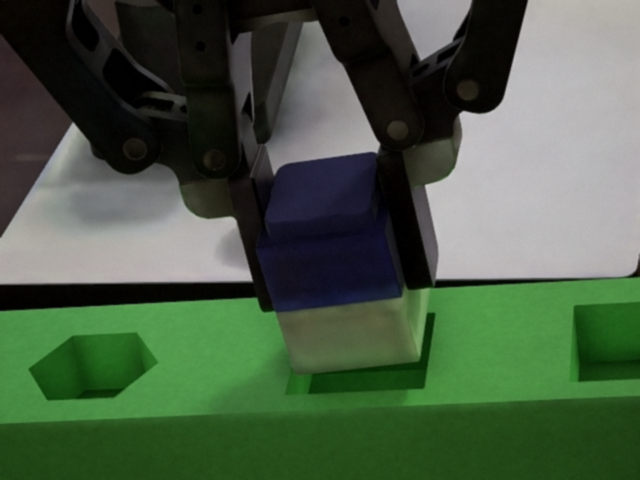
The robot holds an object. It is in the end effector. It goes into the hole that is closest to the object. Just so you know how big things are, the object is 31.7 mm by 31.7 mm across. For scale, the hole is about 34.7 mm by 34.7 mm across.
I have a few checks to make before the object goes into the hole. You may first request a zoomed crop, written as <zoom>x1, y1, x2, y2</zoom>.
<zoom>230, 110, 570, 450</zoom>
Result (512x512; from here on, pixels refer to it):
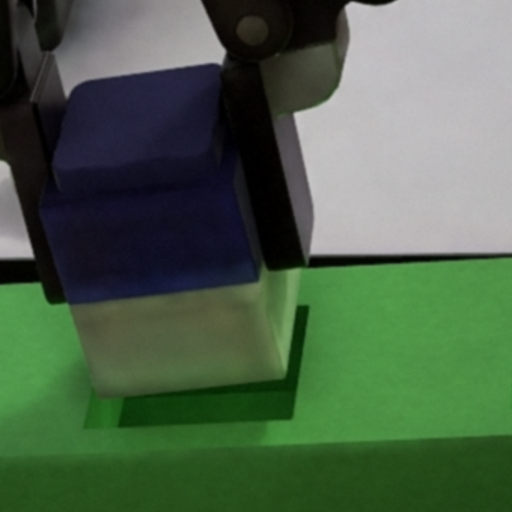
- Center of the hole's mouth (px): x=198, y=365
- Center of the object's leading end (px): x=202, y=331
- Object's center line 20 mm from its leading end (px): x=174, y=235
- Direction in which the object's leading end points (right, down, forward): [0.24, 0.81, 0.54]
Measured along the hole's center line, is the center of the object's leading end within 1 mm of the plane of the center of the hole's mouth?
No
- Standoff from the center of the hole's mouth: 5.4 mm
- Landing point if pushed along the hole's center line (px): x=206, y=358
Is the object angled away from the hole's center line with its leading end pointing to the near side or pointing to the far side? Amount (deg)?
3.2° to the far side
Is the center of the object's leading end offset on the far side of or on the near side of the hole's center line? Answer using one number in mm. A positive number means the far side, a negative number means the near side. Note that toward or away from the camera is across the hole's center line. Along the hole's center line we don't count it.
1.8
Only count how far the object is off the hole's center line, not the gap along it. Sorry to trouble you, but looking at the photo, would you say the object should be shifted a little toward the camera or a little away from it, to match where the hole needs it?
toward
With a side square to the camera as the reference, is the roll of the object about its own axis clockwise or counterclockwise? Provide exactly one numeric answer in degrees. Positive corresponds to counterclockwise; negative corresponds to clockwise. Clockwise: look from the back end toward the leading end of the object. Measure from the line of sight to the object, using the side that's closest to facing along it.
-16.0
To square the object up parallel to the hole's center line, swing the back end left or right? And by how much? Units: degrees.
6.2° right
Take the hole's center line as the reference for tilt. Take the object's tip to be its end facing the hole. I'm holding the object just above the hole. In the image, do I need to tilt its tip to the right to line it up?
No
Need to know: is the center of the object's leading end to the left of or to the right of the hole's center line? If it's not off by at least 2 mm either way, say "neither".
neither
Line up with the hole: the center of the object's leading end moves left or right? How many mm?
1.5 mm left
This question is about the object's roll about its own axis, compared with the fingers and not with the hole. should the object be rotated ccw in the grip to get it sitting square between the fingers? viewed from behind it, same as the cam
yes
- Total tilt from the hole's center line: 7.0°
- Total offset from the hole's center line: 2.3 mm
